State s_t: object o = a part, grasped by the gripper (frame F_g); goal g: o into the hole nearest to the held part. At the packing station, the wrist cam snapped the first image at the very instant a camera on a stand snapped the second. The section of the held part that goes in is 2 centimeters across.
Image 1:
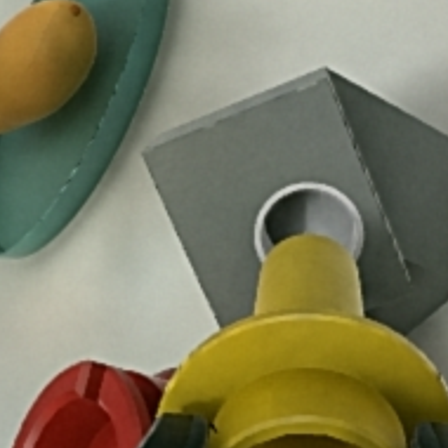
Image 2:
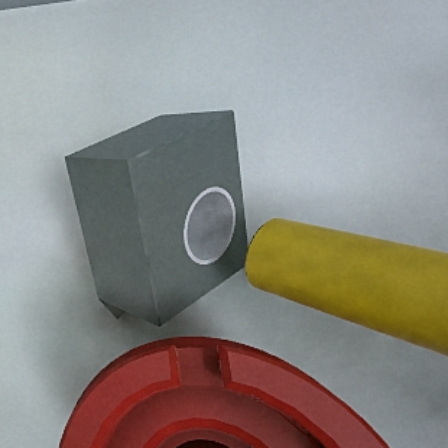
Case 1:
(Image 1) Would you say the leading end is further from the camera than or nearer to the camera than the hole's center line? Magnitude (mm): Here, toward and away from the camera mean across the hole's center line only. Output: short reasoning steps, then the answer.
Image 1: leading end at (309, 279), hole at (308, 236)
Image 2: leading end at (266, 252), hole at (210, 226)
Let g be the gap along the axis, d the offset away from image 1's camera, and s the offset to the right in image 1
s ≈ 0.2 mm
In image 1 it looks 8.8 mm out along the axis: 0.27 g + 0.96 d = 8.8
In image 2 it looks 14.6 mm out along the axis: 0.83 g + 0.08 d + 0.55 s = 14.6
Solving: g = 17.0 mm, d = 4.4 mm
Answer: further, 4.4 mm

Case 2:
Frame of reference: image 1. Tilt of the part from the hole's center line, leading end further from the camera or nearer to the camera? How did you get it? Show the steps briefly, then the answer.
Leading end at (309, 279)
50 mm back along its center line: (307, 400)
If it were straight, that would be at (308, 382)
The difference has a component of 18.3 px further from the camera
At about 5.91 px/mm, that's 18.3 / 5.91 = 3.1 mm
Its tail end leans asin(3.1 / 50) = 4° that way, so its leading end points nearer to the camera
Answer: nearer

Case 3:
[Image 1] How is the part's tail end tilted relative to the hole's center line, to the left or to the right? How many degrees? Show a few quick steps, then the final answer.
Leading end at (309, 279)
50 mm back along its center line: (307, 400)
If it were straight, that would be at (308, 382)
The difference has a component of 0.7 px to the left
At about 6.65 px/mm, that's 0.7 / 6.65 = 0.1 mm
Its tail end leans asin(0.1 / 50) = 0° that way
Answer: 0°
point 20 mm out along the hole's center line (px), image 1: (308, 262)
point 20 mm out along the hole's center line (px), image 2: (280, 239)
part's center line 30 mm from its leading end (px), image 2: (412, 293)
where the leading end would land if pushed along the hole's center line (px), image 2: (209, 240)
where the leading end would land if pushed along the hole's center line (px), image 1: (309, 255)
